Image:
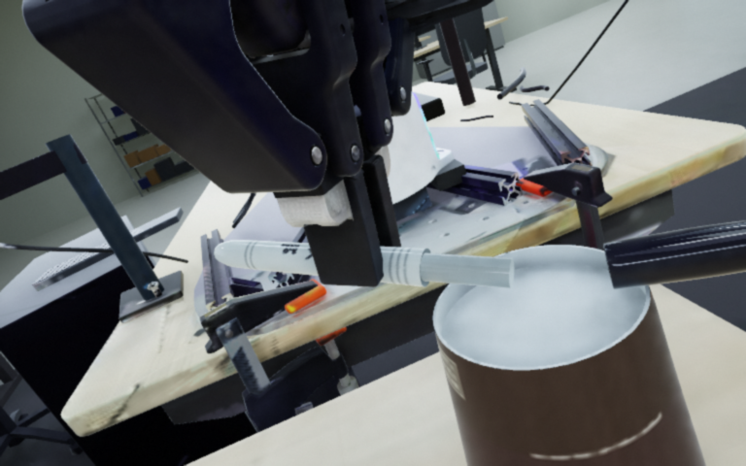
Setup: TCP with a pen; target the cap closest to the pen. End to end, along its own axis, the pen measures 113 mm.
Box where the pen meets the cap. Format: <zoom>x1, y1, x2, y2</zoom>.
<zoom>400, 180, 660, 440</zoom>
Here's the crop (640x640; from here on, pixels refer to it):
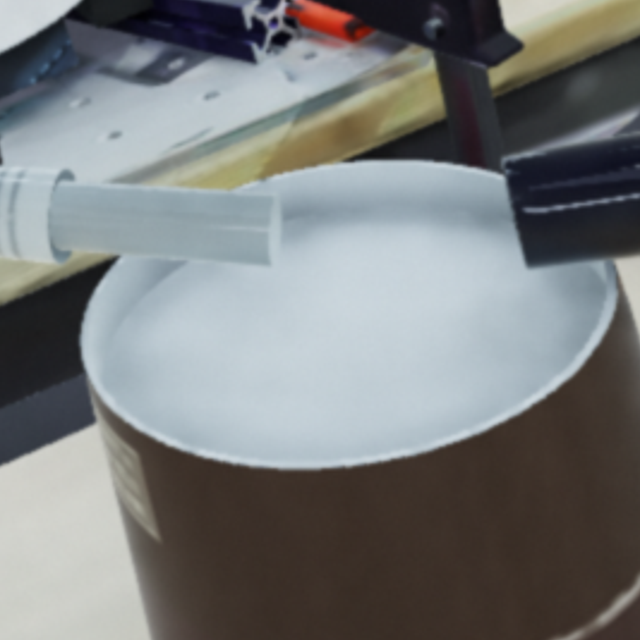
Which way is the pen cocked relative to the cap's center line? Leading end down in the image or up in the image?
Down
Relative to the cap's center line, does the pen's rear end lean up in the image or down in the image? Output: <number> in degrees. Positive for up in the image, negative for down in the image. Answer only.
13.5
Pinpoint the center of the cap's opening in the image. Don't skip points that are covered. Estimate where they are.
[512, 213]
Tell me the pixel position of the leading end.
[275, 230]
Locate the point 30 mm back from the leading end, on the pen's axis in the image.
[38, 213]
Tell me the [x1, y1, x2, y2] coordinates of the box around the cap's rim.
[502, 167, 523, 259]
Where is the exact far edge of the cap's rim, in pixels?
[512, 213]
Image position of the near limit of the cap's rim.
[513, 213]
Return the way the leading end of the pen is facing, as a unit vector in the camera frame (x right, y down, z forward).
[0.90, 0.04, -0.43]
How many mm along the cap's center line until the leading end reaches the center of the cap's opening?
25.5 mm
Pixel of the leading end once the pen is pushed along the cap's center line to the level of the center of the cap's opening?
[508, 193]
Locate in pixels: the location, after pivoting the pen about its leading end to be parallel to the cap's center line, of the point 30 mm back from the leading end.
[42, 267]
